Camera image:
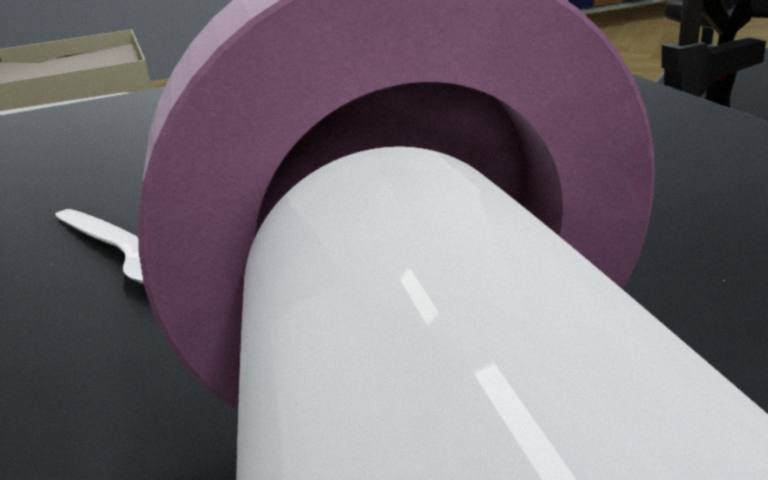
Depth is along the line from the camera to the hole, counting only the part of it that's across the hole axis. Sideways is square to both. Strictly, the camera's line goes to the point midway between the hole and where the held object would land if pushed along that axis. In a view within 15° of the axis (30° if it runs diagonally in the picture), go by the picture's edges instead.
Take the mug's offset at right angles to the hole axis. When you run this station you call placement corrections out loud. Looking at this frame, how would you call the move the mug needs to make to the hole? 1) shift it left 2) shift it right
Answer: 2

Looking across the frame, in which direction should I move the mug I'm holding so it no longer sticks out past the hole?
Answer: To the right.

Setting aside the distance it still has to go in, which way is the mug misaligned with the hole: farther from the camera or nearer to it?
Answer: Farther

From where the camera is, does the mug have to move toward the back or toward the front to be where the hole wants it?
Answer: front

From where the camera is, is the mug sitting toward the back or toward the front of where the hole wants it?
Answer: back
